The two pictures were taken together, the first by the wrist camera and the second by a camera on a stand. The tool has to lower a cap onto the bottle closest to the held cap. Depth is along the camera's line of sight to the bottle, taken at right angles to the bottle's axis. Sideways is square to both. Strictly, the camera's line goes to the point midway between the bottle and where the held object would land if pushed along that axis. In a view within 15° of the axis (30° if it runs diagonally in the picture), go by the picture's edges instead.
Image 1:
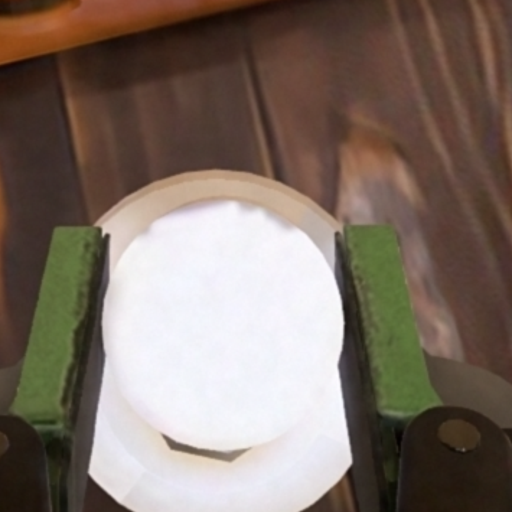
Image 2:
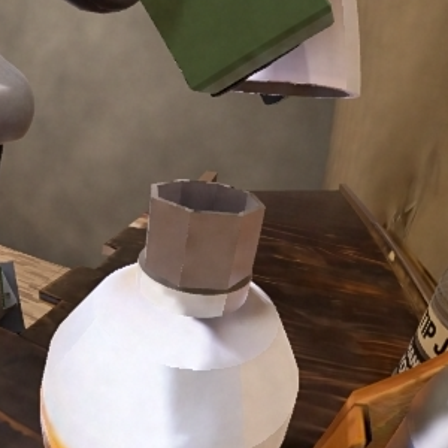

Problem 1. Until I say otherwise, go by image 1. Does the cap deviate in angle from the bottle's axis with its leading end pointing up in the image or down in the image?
up
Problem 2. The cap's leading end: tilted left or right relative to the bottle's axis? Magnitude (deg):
right, 1°
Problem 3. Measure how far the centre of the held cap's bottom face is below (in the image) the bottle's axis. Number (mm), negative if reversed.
-14.0
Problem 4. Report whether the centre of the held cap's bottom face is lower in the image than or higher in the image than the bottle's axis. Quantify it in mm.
higher, 14.0 mm
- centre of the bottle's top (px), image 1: (214, 379)
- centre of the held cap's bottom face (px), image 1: (224, 304)
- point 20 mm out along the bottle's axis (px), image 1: (213, 395)
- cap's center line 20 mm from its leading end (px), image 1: (222, 324)
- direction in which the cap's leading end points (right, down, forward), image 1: [0.03, 0.16, 0.99]
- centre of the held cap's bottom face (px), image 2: (278, 90)
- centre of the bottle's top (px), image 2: (206, 194)
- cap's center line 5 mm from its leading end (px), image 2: (278, 65)
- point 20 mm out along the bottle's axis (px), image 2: (216, 107)
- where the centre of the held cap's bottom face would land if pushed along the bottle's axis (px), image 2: (262, 211)
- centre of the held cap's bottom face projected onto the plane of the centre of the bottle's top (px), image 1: (224, 295)
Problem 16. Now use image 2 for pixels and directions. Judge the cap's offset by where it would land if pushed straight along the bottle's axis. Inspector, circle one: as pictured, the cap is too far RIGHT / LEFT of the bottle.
Right
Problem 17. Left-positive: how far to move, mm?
12.9 mm
